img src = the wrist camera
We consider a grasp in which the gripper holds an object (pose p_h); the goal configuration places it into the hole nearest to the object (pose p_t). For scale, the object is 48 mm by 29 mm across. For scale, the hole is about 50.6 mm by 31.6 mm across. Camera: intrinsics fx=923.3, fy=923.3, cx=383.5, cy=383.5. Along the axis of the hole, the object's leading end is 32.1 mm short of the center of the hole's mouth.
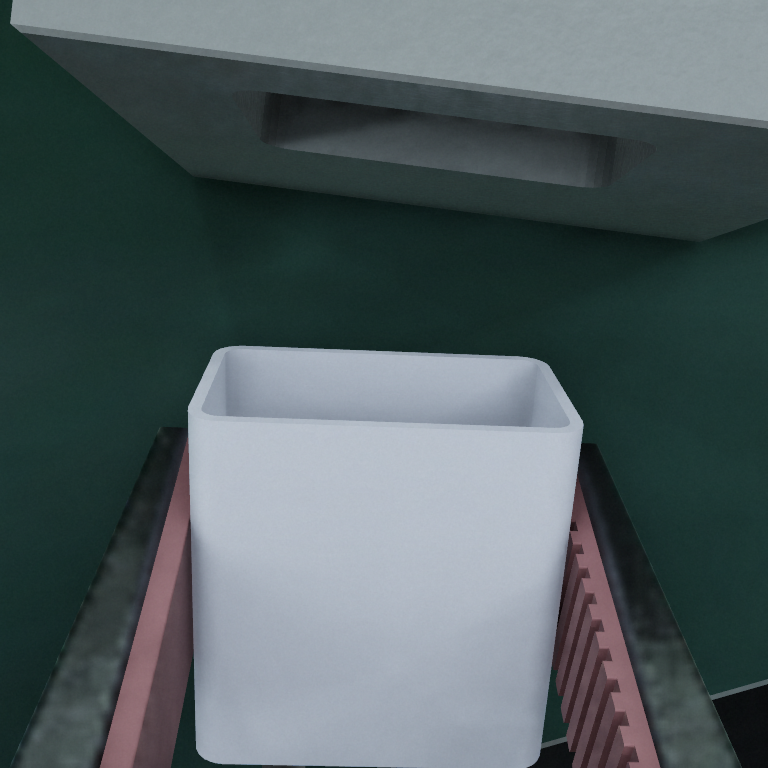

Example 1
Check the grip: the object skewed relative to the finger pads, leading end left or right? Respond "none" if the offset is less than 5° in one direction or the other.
none

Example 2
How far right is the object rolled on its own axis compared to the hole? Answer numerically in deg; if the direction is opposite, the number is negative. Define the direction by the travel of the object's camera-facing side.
4

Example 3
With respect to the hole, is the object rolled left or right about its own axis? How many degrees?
Right, 4°

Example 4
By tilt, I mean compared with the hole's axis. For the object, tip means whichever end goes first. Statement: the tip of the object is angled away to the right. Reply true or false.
false

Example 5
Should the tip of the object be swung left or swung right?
It should be swung right.

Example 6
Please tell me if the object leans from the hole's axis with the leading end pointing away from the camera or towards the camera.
Towards

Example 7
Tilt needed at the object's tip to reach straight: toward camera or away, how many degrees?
Away, 17°

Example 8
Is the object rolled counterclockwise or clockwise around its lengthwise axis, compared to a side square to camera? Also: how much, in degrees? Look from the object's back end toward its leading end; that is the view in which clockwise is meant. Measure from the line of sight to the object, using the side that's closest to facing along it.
Clockwise, 3°

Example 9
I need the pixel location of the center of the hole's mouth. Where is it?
(438, 145)

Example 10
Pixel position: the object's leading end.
(384, 384)

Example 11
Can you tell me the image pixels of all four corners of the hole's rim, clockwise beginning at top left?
(225, 86), (666, 143), (603, 190), (264, 146)

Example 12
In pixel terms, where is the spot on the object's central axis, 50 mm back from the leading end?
(368, 697)

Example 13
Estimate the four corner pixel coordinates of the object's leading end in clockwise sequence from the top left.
(217, 344), (543, 357), (590, 434), (182, 419)

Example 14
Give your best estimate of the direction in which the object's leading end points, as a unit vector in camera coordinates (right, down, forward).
[0.05, -0.94, -0.34]

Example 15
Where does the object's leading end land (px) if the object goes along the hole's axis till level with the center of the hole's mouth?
(416, 141)

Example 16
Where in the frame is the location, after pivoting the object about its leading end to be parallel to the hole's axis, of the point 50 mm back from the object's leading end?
(336, 753)

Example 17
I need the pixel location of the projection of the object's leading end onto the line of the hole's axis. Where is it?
(407, 387)

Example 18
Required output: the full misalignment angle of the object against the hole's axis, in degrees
18°

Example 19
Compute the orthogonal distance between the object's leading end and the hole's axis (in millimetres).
3.0 mm
